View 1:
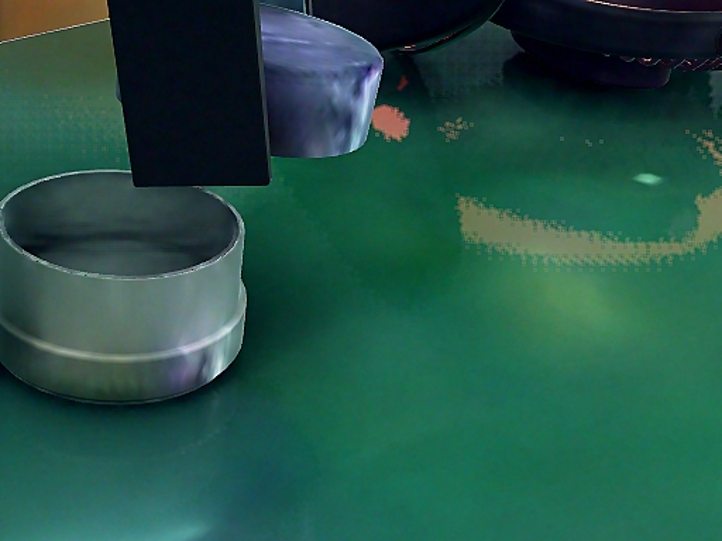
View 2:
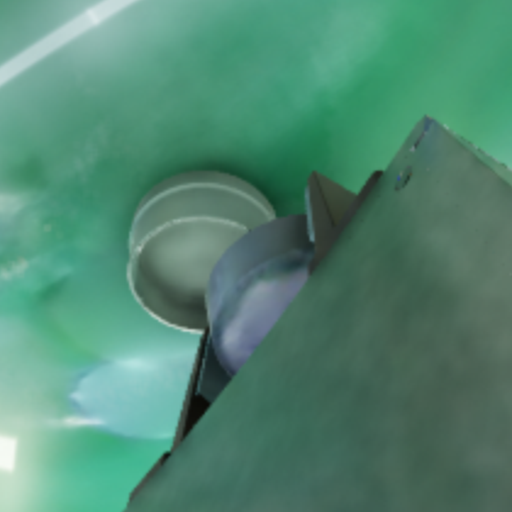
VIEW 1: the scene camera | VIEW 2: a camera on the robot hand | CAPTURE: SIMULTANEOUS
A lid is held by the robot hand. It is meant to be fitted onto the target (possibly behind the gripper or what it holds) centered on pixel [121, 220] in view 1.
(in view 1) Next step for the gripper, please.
Tilt the lid's rear end 5.5 degrees left and 3.7 degrees toward the camera, pivoting on its leading end. Move the lid 27.1 mm left and 20.5 mm toward the camera. Then push it straight on.
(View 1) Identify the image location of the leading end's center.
[242, 109]
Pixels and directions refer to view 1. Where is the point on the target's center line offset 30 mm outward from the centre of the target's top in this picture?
[126, 101]
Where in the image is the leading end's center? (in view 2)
[298, 292]
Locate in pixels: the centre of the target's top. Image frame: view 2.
[204, 278]
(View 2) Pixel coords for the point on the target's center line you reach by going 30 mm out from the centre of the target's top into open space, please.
[203, 333]
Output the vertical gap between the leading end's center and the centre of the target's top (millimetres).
22.4 mm
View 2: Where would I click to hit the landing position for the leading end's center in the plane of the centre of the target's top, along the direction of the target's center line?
[290, 253]
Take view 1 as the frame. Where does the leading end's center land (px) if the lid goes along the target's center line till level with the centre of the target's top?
[235, 192]
